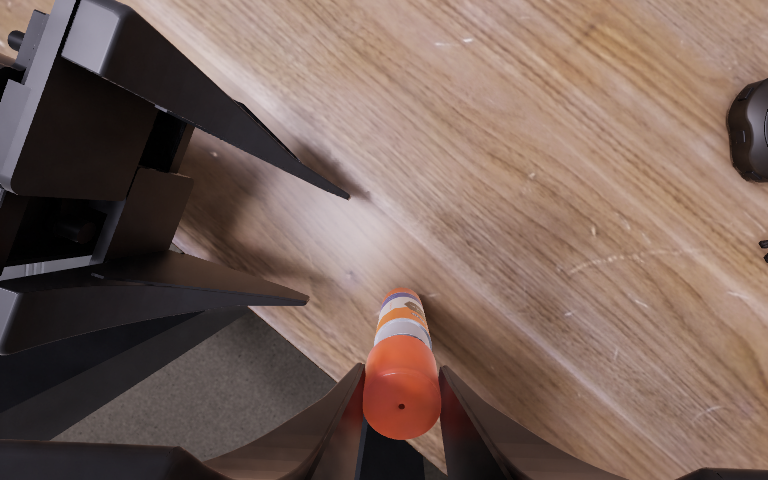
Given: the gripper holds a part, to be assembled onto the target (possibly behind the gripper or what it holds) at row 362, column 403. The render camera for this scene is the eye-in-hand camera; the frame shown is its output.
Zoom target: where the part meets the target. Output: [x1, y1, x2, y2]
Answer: [320, 300, 460, 440]
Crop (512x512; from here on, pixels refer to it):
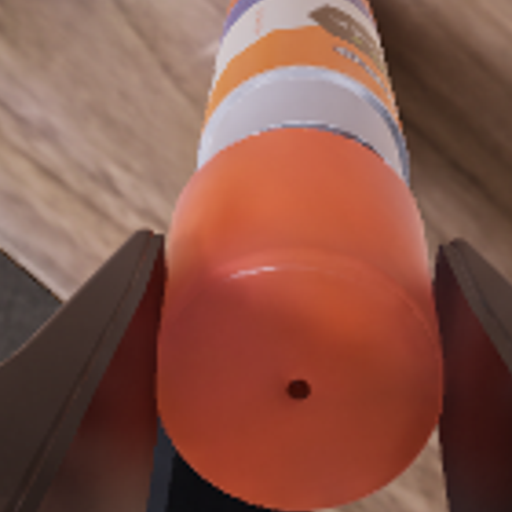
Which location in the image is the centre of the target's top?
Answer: (303, 229)
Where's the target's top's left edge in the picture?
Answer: (194, 229)
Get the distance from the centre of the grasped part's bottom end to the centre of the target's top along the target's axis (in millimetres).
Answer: 9 mm
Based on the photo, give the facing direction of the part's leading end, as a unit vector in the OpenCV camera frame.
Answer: [0.04, -0.20, 0.98]
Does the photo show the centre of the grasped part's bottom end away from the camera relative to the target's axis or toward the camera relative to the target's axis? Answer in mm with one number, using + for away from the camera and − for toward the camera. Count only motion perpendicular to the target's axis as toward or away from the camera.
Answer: -2
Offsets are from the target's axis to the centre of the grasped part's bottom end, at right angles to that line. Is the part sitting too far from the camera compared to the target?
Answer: No
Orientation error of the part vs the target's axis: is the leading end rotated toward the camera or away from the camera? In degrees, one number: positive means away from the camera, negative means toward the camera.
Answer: -7.7
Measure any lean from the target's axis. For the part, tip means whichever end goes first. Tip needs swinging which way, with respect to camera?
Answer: Away from the camera.
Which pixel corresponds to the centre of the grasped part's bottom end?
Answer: (296, 245)
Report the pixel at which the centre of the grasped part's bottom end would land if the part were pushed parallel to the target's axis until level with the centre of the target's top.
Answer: (296, 213)
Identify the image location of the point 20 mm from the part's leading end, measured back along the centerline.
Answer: (298, 358)
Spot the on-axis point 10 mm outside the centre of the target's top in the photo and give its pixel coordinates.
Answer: (304, 265)
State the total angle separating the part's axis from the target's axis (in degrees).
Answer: 7.7 degrees
